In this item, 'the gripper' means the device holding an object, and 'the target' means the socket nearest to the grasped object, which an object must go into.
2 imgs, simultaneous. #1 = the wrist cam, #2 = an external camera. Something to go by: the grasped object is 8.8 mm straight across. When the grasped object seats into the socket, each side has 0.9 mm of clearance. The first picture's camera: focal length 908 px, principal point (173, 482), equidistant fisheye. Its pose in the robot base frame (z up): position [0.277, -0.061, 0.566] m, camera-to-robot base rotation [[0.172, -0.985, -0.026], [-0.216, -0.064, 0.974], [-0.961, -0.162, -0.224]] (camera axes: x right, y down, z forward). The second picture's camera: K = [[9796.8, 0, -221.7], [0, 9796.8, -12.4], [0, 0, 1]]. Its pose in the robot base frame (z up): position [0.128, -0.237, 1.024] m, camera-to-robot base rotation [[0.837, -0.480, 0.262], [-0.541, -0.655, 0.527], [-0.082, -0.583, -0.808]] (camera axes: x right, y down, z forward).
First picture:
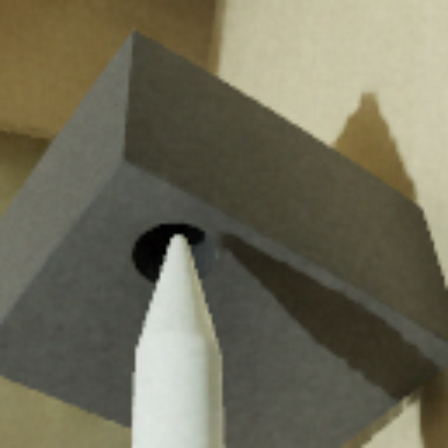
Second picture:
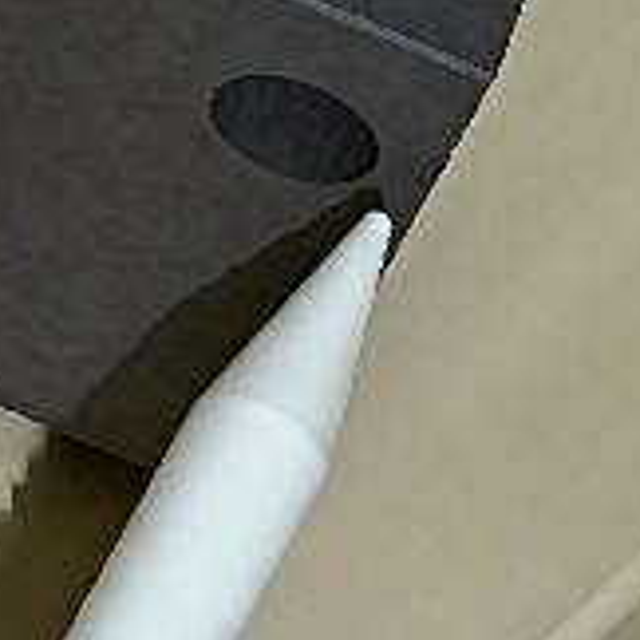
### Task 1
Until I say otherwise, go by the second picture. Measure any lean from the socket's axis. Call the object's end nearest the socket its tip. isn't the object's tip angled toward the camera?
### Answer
yes

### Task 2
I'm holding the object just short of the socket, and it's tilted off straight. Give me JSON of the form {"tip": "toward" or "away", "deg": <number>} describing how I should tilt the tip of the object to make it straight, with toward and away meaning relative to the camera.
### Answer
{"tip": "away", "deg": 4}

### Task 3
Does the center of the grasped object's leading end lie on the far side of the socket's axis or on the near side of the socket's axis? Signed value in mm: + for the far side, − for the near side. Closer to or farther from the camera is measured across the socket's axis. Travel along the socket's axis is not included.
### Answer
-3.2

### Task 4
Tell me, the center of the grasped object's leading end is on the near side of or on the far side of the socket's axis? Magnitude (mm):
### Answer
near side, 3.2 mm

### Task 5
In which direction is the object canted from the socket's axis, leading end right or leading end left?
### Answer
right

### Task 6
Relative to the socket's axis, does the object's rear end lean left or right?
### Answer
left
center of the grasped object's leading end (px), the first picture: (179, 238)
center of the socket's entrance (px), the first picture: (174, 255)
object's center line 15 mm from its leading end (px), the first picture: (178, 342)
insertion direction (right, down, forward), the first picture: [0.00, -0.82, 0.58]
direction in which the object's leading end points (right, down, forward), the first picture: [0.01, -0.89, 0.46]
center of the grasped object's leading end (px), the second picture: (381, 216)
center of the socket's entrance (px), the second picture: (293, 129)
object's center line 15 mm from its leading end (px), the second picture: (273, 415)
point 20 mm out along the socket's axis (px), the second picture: (190, 400)
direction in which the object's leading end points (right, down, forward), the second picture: [0.45, -0.76, 0.47]
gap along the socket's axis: 5.5 mm
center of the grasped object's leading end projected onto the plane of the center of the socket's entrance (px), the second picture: (408, 142)
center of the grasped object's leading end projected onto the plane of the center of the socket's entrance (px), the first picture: (179, 209)
